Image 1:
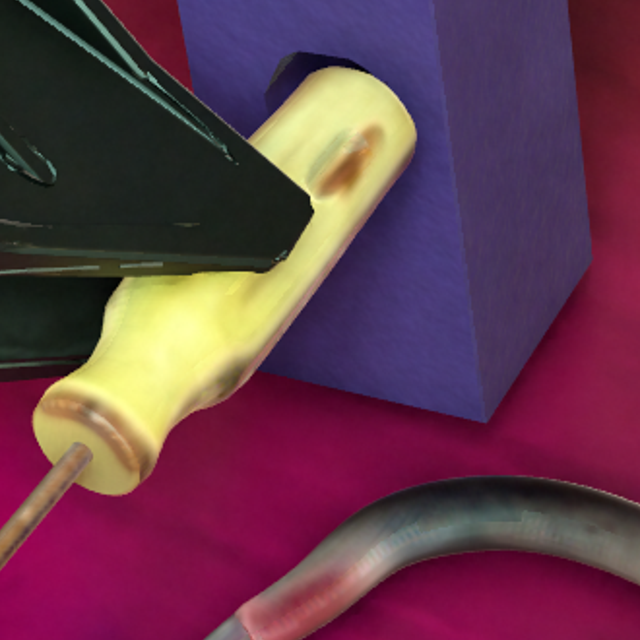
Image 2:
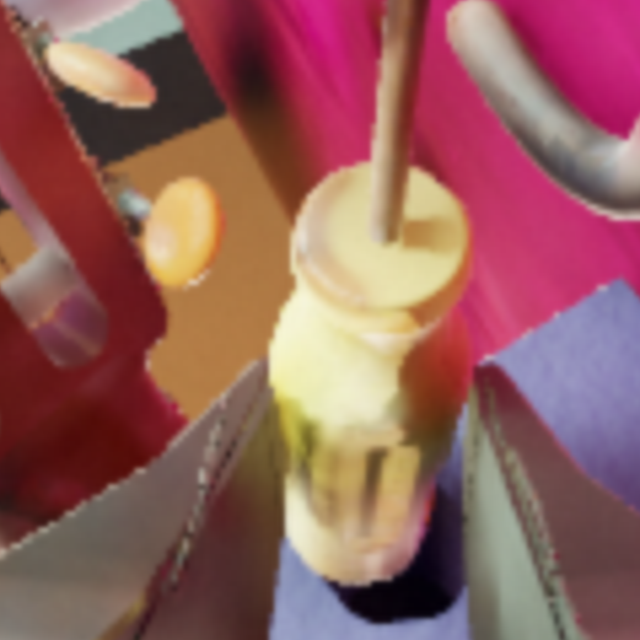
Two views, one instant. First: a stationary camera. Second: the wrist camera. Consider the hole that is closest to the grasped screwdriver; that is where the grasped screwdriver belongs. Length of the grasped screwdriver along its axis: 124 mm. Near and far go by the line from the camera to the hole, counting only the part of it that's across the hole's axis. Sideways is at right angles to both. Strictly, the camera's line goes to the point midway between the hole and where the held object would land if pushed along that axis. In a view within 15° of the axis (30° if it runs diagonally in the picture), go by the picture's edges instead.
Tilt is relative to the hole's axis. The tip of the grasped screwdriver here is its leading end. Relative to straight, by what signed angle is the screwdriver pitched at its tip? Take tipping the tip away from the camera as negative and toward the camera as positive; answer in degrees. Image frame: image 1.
+4.9°
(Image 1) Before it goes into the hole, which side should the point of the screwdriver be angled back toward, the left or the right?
It should be angled back toward the left.
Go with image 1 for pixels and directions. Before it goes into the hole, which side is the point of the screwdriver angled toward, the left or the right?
It's angled toward the right.
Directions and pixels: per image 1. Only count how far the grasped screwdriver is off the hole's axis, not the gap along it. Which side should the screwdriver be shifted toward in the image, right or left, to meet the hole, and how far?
Left, 2.8 mm
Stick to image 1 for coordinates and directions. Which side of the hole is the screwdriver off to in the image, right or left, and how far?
Right, 2.8 mm
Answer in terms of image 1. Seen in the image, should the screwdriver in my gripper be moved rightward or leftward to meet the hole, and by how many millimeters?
Leftward, 2.8 mm
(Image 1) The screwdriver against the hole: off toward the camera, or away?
toward the camera
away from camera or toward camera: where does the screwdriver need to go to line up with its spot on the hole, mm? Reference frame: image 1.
away from camera, 5.2 mm
